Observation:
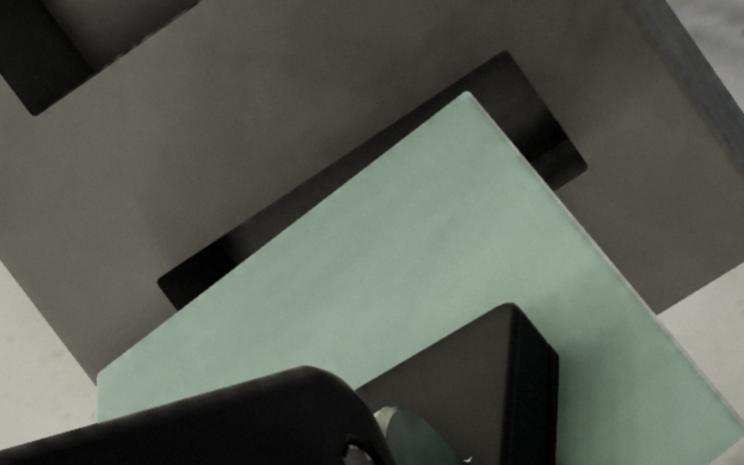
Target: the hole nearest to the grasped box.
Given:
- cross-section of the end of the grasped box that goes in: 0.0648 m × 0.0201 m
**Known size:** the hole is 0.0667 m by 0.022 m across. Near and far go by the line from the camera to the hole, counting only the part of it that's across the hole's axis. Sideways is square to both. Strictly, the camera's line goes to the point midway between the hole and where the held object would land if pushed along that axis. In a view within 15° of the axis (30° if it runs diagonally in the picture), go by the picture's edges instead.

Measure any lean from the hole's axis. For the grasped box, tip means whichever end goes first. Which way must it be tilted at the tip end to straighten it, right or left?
right

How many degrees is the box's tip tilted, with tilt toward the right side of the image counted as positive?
-14.9°

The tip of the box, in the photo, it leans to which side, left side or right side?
left

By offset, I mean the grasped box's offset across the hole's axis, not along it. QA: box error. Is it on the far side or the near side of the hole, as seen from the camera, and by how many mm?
Far side, 2.6 mm

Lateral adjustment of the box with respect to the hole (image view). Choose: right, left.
Right

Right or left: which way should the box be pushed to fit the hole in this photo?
It should be pushed to the right.

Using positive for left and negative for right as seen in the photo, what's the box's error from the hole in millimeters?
+1.4 mm

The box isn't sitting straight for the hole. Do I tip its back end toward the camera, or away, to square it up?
Away

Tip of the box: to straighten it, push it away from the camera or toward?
Toward
